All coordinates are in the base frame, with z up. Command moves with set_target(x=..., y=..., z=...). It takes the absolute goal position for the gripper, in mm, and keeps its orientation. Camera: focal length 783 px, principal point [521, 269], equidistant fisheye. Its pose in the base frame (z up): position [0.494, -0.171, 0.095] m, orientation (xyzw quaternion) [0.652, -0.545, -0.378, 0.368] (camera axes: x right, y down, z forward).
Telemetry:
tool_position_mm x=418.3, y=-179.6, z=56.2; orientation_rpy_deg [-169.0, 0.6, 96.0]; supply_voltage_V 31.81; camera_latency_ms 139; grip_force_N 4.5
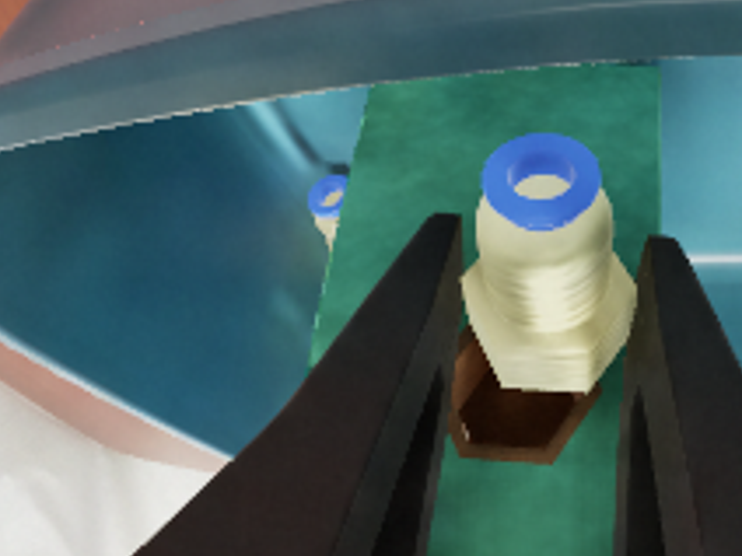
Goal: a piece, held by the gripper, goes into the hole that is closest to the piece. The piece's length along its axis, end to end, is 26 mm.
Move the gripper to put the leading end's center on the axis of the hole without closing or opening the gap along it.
set_target(x=417.2, y=-173.7, z=56.7)
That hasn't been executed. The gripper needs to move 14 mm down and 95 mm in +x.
set_target(x=513.3, y=-179.6, z=42.2)
